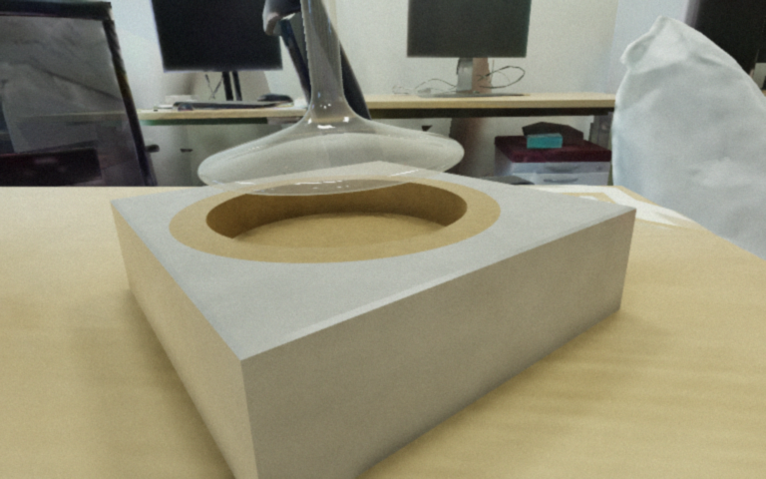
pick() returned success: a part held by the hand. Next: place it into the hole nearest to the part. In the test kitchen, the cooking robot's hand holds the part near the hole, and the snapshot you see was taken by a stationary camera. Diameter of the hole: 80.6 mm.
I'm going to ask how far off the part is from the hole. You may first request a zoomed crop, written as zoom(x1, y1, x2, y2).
zoom(80, 0, 520, 440)
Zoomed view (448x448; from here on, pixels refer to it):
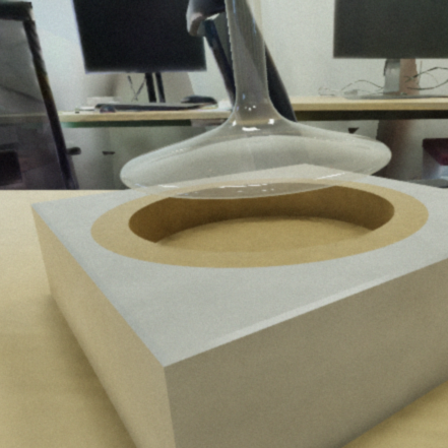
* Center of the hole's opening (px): (264, 208)
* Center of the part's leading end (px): (258, 161)
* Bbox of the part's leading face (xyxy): [121, 138, 390, 200]
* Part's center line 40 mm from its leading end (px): (244, 15)
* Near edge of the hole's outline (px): (267, 251)
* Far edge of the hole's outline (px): (262, 183)
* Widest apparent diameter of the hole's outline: 266 px
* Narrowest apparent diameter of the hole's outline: 68 px
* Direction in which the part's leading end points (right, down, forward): [0.06, 0.92, 0.39]
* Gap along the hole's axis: 14.6 mm
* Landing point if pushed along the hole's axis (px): (261, 207)
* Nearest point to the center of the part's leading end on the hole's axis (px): (262, 161)
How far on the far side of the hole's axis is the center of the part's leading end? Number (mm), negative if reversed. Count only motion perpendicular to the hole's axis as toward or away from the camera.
1.0
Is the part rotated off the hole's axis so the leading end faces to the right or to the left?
Right
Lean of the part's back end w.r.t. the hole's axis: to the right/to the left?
Left
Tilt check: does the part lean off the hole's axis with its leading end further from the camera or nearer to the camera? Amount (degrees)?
Further, 3°
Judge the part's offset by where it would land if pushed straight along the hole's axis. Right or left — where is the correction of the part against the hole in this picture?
Right
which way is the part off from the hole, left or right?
left
